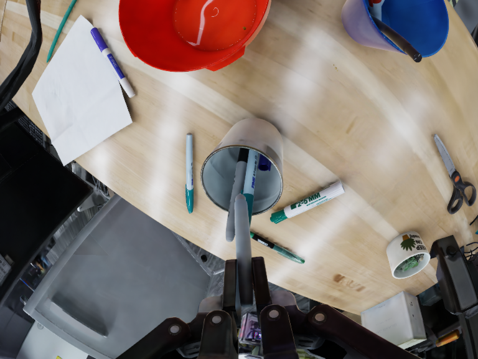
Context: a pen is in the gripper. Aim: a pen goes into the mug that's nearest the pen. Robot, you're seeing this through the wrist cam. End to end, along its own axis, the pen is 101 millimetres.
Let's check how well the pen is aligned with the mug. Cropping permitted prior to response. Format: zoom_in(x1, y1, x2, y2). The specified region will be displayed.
zoom_in(170, 130, 300, 260)
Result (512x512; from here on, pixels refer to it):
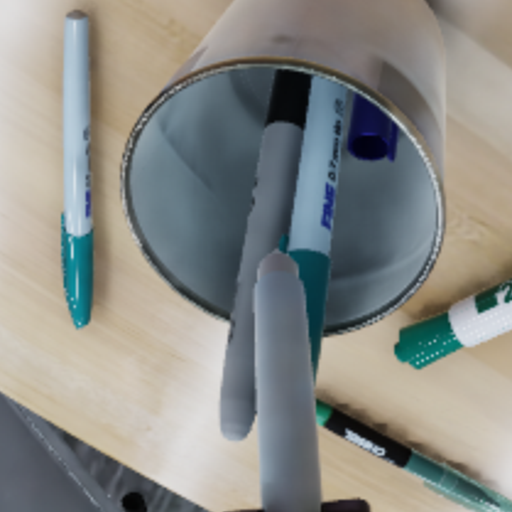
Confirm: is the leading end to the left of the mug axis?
no
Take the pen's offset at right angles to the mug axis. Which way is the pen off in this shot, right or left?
It's off to the right.
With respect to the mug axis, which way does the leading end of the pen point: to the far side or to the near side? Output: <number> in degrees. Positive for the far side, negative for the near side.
5
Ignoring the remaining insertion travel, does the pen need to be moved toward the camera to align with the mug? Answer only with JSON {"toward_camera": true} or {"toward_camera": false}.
{"toward_camera": true}
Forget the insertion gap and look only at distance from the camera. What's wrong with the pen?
Too far from the camera.
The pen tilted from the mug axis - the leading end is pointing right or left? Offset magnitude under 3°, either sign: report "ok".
left
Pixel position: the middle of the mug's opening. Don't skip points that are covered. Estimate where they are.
x=277, y=215
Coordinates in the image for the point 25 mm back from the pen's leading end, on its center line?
x=281, y=323
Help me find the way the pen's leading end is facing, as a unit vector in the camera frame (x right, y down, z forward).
[-0.03, -0.52, 0.85]
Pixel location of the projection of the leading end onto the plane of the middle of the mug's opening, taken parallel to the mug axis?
x=281, y=234
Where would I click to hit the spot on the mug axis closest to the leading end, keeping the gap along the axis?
x=272, y=230
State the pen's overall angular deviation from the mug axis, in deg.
13
